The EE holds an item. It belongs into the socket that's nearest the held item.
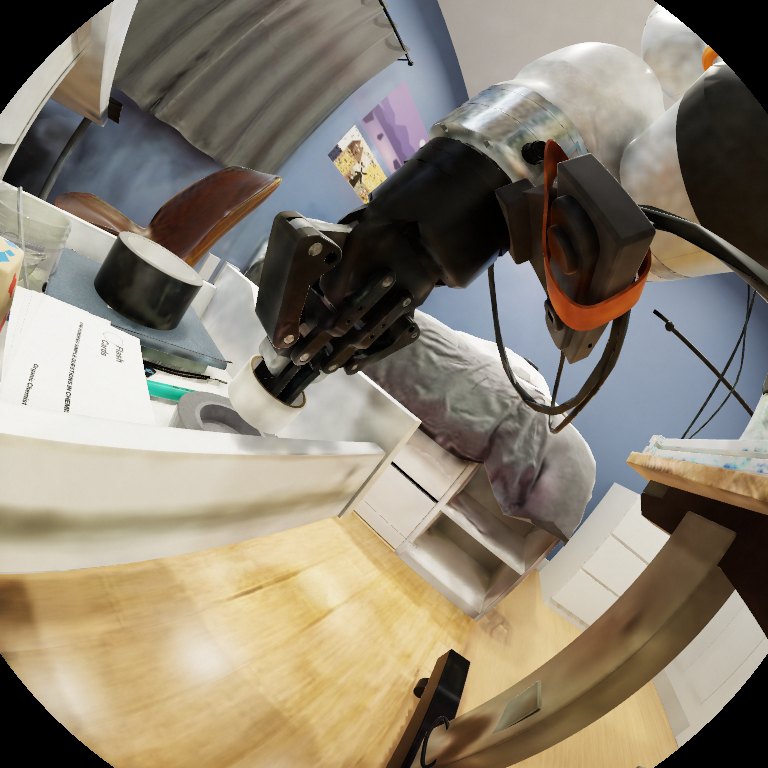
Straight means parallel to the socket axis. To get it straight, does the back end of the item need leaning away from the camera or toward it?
Away from the camera
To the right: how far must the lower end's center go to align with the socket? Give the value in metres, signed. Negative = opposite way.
-0.008
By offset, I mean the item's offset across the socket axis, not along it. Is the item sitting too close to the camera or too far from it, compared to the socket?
Too close
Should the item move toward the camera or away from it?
away
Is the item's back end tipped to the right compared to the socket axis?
yes
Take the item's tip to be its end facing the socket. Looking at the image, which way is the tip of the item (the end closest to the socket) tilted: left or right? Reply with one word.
left
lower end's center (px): (257, 405)
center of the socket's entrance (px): (231, 426)
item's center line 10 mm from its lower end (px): (266, 395)
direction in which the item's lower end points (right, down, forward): [-0.72, 0.66, 0.21]
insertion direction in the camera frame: [-0.58, 0.81, 0.11]
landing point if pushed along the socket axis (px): (239, 436)
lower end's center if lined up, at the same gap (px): (249, 395)
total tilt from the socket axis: 13°
